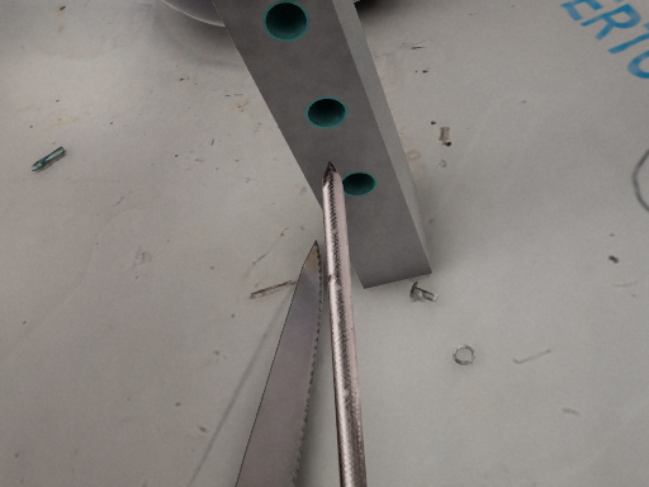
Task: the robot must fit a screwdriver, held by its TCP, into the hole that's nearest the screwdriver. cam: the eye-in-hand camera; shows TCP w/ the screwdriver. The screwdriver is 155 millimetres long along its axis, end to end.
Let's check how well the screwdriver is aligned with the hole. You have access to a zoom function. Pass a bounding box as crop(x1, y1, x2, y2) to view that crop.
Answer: crop(190, 40, 460, 310)
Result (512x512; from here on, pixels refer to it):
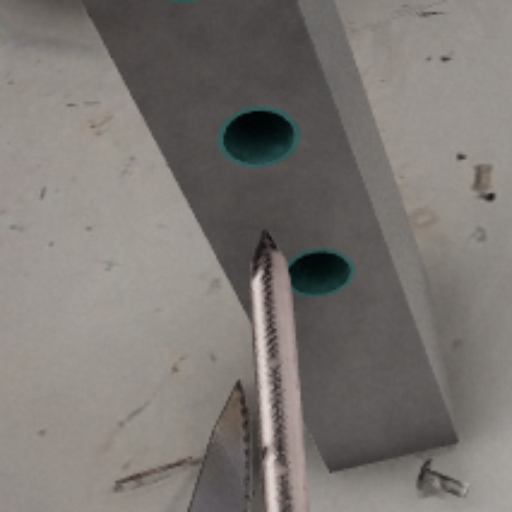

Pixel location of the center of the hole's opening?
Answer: (258,138)

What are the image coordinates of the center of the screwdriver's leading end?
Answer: (266,232)

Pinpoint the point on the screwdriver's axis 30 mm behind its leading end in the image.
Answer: (282,484)

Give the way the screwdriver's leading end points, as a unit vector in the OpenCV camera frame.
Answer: [-0.05, -0.90, 0.43]

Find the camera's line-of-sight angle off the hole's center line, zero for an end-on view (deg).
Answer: 39.8°

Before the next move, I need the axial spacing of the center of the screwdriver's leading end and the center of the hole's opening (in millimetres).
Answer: 18.6 mm

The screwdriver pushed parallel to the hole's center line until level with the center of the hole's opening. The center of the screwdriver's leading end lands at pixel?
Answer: (257,124)

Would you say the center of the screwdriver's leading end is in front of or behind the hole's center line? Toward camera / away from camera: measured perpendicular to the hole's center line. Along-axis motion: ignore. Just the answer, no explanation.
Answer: In front

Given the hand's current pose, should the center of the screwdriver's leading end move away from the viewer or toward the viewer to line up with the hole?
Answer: Away

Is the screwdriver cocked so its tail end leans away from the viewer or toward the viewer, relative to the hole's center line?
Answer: Away

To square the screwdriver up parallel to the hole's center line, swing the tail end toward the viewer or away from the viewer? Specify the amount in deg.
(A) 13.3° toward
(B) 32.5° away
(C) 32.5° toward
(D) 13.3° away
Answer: A

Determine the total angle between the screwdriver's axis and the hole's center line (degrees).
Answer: 13.3°
